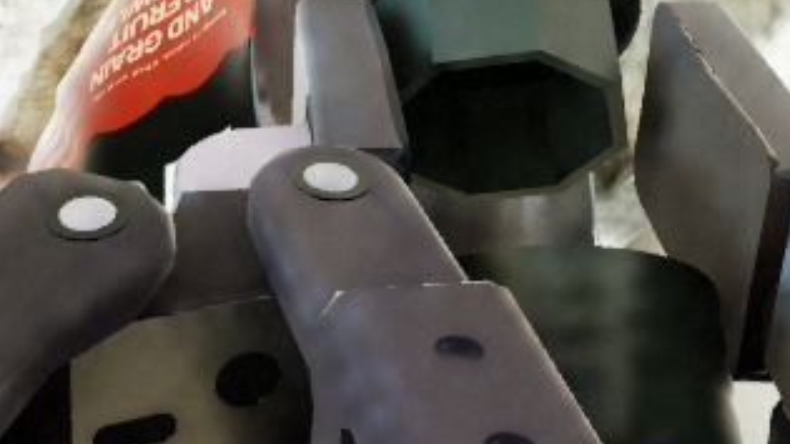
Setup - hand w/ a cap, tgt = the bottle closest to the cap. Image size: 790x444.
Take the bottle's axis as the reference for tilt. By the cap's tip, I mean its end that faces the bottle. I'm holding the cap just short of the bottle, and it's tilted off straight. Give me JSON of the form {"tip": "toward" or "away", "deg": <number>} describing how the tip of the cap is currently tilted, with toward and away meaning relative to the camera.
{"tip": "toward", "deg": 11}
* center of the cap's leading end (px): (540, 307)
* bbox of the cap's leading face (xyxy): [367, 244, 718, 360]
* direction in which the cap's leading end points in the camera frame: [0.01, -0.87, 0.50]

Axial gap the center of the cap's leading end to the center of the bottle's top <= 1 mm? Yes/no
no
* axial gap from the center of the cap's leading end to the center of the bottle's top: 19.6 mm
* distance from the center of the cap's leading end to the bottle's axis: 1.8 mm
